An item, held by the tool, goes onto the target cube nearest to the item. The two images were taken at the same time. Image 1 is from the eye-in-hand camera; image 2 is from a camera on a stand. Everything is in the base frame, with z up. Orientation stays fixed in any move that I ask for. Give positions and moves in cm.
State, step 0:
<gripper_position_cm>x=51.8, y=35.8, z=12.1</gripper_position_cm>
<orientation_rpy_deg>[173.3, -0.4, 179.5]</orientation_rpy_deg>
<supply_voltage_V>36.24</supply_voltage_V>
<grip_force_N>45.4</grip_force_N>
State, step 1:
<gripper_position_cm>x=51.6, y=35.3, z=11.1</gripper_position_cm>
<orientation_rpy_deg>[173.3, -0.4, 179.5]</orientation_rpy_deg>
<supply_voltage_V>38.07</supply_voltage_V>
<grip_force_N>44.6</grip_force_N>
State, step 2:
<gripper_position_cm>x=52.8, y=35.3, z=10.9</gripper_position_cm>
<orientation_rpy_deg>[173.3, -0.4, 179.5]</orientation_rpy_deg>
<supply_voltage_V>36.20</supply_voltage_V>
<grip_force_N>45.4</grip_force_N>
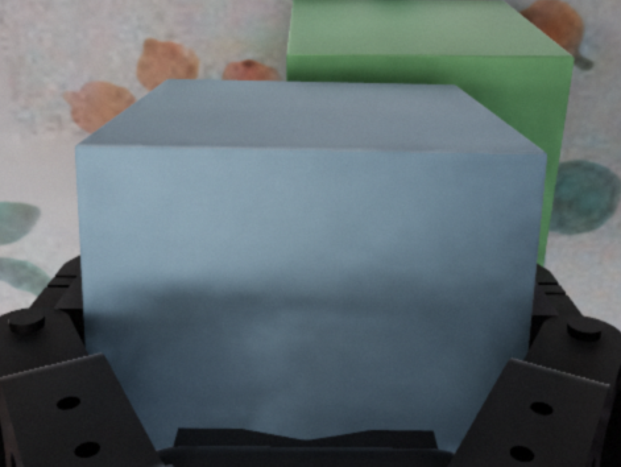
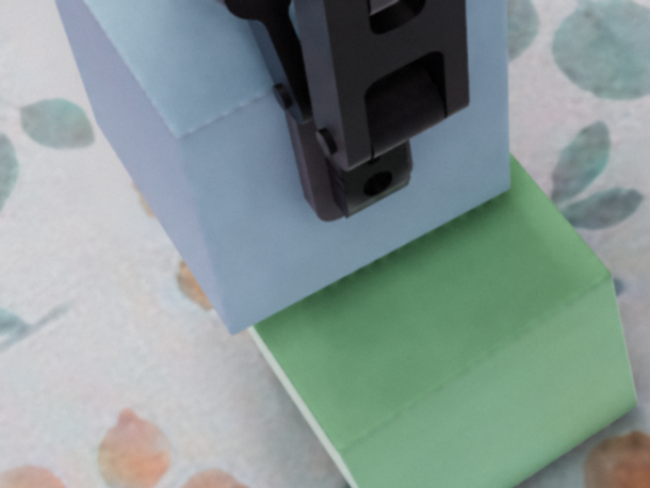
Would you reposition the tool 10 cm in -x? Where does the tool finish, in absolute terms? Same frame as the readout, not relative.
x=42.8, y=35.3, z=10.9
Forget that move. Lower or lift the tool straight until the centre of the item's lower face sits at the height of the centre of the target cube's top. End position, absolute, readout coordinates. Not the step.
x=52.8, y=35.3, z=10.1
